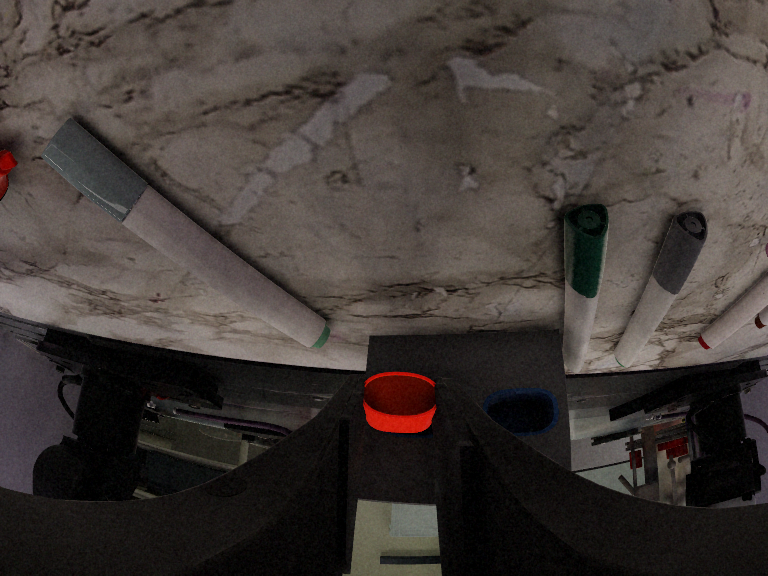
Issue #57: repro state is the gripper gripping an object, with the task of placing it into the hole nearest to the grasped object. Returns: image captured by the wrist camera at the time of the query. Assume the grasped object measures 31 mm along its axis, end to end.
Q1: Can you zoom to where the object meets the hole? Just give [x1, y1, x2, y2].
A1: [320, 320, 500, 500]
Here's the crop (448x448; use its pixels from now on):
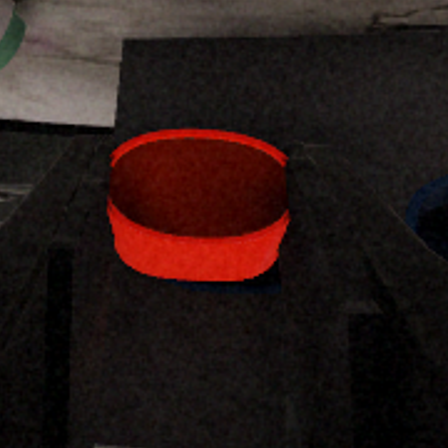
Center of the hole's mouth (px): [238, 234]
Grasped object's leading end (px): [197, 230]
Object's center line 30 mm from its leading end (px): [200, 186]
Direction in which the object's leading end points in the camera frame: [0.03, 0.52, 0.85]
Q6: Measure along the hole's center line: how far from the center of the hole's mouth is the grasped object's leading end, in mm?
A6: Hard to tell from nearly end-on: probably 0 to 16 mm. A look from the side would help.
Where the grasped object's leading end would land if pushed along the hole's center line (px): [201, 233]
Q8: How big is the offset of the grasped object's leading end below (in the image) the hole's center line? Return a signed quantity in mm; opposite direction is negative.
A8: -0.4
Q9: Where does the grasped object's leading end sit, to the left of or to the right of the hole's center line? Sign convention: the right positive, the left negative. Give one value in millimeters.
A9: -6.2
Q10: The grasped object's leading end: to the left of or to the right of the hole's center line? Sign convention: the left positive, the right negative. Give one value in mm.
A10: 6.2
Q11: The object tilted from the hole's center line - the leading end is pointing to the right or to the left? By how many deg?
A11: Left, 10 degrees
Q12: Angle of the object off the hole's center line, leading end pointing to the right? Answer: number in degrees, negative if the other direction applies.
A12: -10
